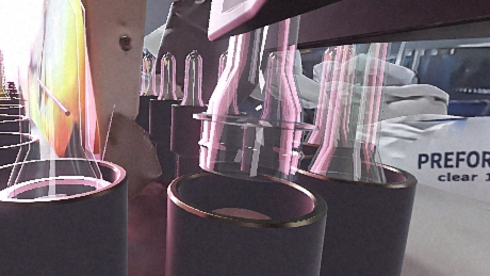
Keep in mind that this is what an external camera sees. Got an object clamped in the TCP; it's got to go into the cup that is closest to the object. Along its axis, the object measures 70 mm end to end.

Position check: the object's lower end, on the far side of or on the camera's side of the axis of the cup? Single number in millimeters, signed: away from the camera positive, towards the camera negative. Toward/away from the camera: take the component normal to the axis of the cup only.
3.0

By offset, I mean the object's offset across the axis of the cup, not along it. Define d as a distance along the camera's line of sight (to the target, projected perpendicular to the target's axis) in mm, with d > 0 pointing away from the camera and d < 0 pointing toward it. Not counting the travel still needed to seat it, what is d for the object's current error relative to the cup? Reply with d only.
3.0

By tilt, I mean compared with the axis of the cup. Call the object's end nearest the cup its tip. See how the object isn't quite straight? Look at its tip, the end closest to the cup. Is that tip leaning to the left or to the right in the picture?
Left

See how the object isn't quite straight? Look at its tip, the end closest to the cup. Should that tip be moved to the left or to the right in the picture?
Right

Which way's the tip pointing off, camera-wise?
Toward the camera.
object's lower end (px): [246, 170]
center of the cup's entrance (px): [243, 189]
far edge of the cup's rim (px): [244, 172]
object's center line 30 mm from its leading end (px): [260, 55]
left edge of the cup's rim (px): [179, 182]
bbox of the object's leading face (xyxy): [199, 161, 297, 183]
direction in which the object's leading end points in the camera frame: [-0.09, 0.99, 0.09]
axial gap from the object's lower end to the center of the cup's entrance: 4.4 mm
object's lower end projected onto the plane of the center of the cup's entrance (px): [245, 186]
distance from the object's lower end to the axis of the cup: 3.1 mm
